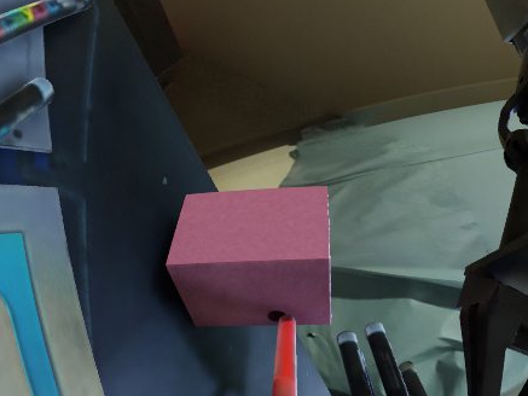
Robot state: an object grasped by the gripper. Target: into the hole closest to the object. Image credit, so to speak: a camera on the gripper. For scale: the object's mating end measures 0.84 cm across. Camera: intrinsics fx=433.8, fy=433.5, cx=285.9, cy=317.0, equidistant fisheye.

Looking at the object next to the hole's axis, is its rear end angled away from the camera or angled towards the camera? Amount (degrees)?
27° towards
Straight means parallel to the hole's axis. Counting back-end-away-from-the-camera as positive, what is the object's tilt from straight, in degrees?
-27 degrees
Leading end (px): [287, 320]
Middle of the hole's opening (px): [277, 316]
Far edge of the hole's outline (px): [276, 321]
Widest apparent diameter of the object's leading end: 16 px
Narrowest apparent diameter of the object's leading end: 14 px
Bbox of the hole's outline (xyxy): [267, 310, 287, 321]
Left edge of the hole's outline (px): [266, 315]
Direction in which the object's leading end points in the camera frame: [0.02, -0.49, 0.87]
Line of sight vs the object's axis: 30°
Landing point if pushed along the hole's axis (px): [287, 317]
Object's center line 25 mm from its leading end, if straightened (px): [284, 367]
